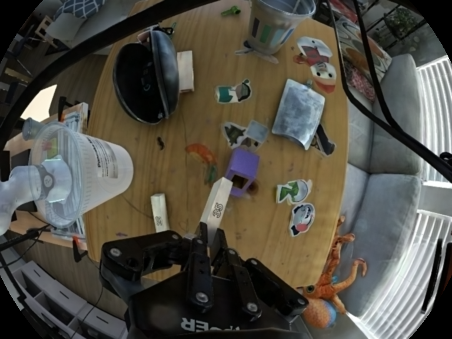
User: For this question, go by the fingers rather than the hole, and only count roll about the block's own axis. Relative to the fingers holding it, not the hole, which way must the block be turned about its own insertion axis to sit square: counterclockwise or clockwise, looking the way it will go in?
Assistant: Counterclockwise
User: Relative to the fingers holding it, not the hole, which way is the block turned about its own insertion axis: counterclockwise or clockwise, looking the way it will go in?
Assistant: Clockwise
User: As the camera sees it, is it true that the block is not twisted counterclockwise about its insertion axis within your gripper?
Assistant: Yes
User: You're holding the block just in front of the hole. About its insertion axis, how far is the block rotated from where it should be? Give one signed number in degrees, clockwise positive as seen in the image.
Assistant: +16°
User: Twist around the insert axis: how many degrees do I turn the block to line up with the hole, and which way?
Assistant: 16°, counterclockwise
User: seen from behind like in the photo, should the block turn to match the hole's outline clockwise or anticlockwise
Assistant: anticlockwise
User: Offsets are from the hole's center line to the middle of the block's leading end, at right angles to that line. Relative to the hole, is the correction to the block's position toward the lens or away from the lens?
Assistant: Away from the lens
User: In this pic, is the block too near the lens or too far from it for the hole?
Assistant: Too near
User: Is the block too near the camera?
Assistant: Yes
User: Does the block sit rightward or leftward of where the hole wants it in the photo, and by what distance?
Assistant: Leftward, 17.1 mm
